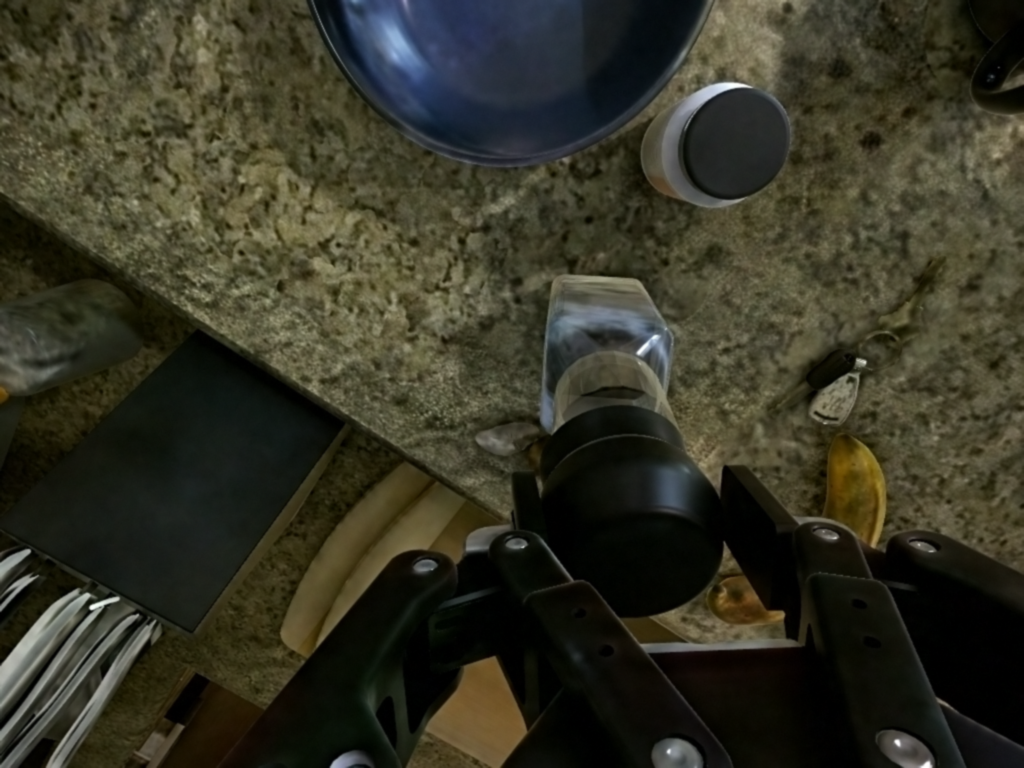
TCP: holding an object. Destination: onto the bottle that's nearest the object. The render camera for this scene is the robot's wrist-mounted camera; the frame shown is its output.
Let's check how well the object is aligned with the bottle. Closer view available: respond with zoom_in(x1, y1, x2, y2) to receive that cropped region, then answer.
zoom_in(380, 340, 700, 660)
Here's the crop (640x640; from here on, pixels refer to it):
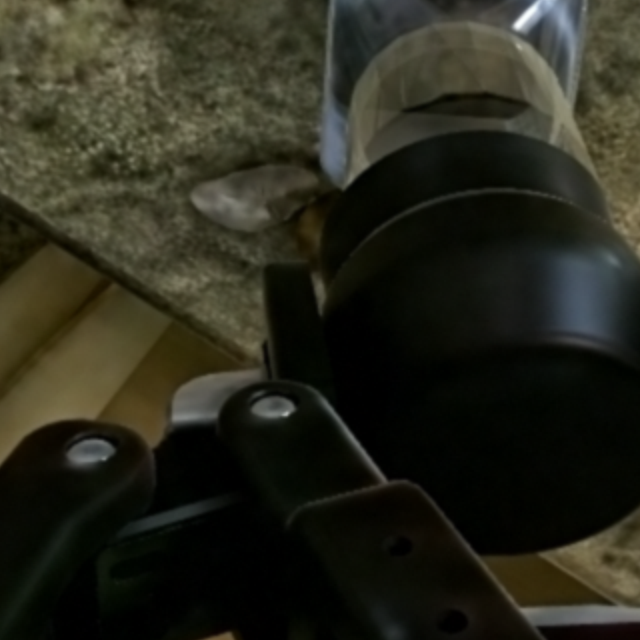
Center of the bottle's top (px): x=471, y=214
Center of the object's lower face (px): x=464, y=248
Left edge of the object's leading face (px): x=320, y=274
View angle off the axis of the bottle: 28 deg
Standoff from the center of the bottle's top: 11.5 mm
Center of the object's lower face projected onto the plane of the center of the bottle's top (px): x=459, y=216
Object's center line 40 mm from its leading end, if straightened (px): x=486, y=399
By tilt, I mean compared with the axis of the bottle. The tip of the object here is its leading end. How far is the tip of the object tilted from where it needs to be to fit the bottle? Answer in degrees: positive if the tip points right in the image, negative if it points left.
-4°
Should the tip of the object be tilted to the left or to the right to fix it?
The tip should be tilted to the right.
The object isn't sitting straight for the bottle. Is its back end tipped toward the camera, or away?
Away
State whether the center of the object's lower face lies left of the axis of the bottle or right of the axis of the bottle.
Left
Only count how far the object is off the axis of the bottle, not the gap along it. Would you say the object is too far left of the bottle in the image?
Yes
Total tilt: 13 deg
